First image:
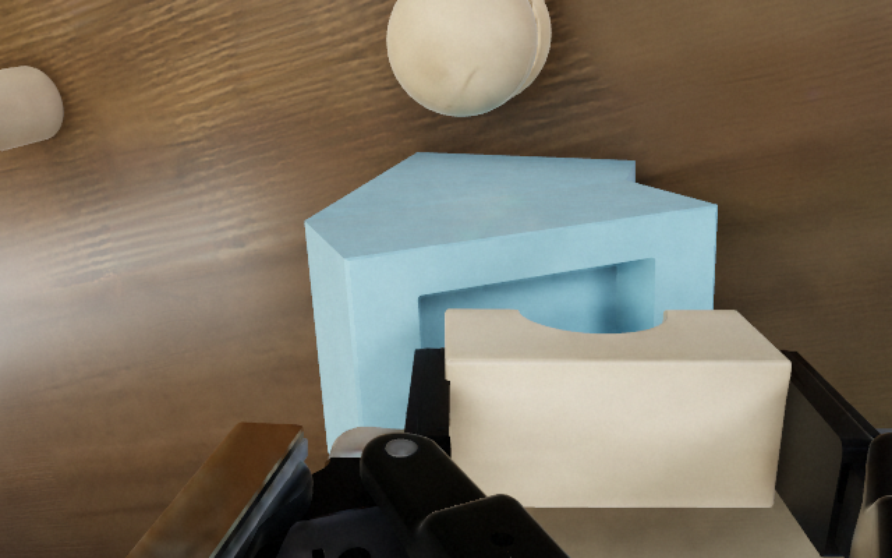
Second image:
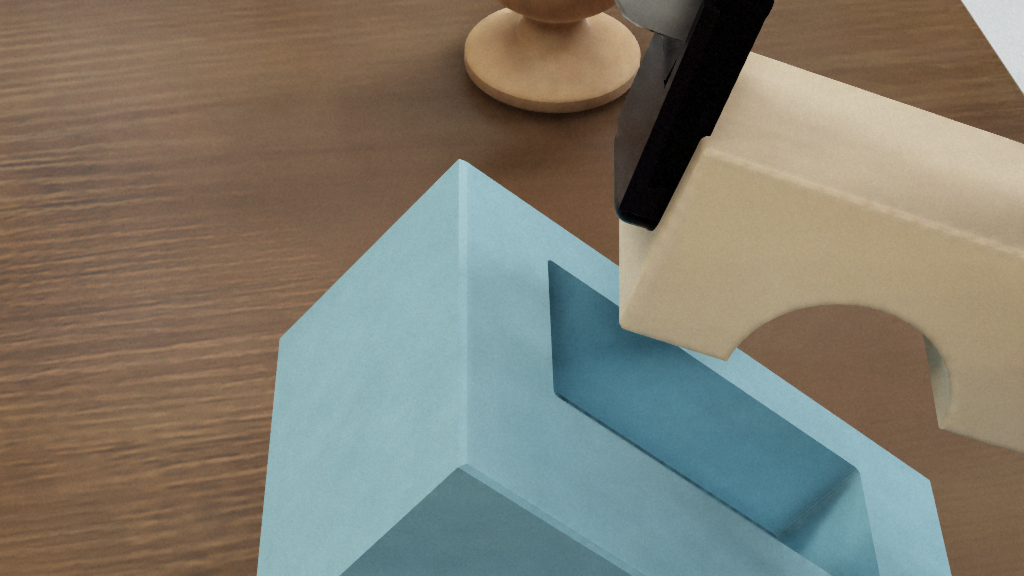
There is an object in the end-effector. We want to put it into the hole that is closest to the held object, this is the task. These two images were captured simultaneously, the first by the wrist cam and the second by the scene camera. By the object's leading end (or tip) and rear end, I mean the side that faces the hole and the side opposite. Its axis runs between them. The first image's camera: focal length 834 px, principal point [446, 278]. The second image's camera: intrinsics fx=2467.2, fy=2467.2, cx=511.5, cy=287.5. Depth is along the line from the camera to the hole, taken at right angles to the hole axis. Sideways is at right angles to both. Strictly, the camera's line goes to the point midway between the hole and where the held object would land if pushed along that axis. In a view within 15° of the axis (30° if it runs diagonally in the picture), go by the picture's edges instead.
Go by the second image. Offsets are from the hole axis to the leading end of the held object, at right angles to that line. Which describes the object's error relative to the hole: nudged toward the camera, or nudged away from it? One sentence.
It's nudged toward the camera.

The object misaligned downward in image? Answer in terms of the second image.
No

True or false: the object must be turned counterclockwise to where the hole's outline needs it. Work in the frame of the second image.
True

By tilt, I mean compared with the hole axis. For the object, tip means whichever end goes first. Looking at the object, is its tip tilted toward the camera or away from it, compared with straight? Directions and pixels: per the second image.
away

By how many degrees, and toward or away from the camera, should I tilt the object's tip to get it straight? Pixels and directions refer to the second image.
11 degrees, toward the camera.

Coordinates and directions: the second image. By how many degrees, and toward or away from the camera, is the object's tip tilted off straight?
11 degrees, away from the camera.

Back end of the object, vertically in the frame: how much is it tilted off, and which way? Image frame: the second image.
17°, up

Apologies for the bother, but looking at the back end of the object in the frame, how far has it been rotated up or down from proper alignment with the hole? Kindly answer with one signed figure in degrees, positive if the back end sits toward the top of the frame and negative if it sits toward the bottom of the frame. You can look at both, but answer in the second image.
+17°

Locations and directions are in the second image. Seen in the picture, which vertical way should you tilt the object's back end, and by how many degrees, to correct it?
Down, 17°
